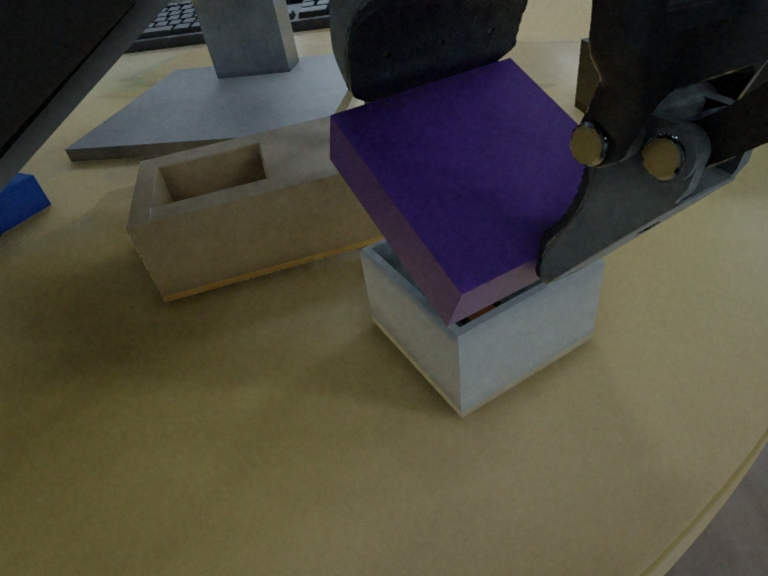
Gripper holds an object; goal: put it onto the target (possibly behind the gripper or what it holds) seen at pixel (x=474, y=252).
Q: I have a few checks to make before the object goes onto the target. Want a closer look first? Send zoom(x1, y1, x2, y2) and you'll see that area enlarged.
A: zoom(290, 10, 750, 470)
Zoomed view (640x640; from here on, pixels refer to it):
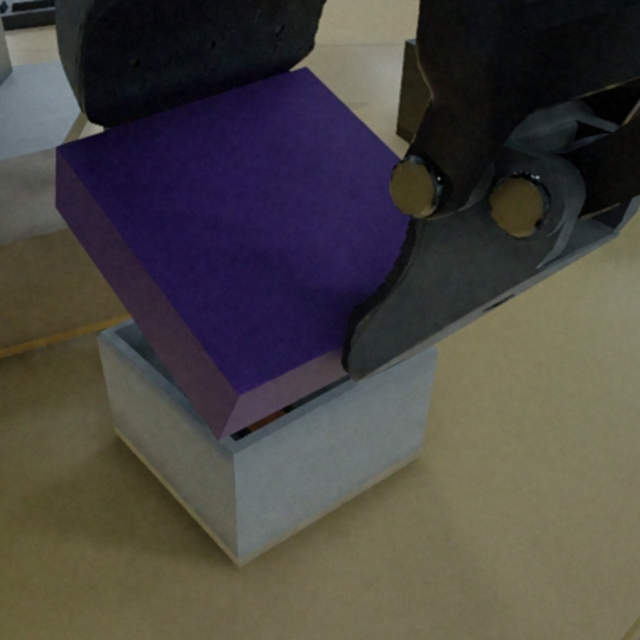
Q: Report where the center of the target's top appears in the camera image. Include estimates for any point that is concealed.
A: (256, 337)
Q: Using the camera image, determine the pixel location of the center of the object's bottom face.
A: (256, 260)
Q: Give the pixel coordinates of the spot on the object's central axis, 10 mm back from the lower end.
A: (268, 228)
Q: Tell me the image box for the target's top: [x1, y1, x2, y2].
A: [96, 251, 439, 458]
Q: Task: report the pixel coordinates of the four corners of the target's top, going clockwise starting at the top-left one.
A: (96, 331), (273, 251), (439, 343), (232, 458)
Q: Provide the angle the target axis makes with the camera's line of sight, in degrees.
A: 54
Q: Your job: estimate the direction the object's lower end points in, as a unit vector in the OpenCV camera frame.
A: [-0.10, 0.50, 0.86]
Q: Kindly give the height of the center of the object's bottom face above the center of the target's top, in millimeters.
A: 21
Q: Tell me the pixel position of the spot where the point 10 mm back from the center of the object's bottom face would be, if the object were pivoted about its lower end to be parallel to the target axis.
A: (255, 219)
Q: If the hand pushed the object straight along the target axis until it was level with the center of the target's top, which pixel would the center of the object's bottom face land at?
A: (258, 337)
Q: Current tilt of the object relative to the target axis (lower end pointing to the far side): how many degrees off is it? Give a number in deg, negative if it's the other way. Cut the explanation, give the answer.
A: 19
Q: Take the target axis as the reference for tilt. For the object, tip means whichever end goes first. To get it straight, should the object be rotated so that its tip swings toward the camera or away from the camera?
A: Toward the camera
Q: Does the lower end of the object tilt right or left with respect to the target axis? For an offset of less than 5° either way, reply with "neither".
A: Left
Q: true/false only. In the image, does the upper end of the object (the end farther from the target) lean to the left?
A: false
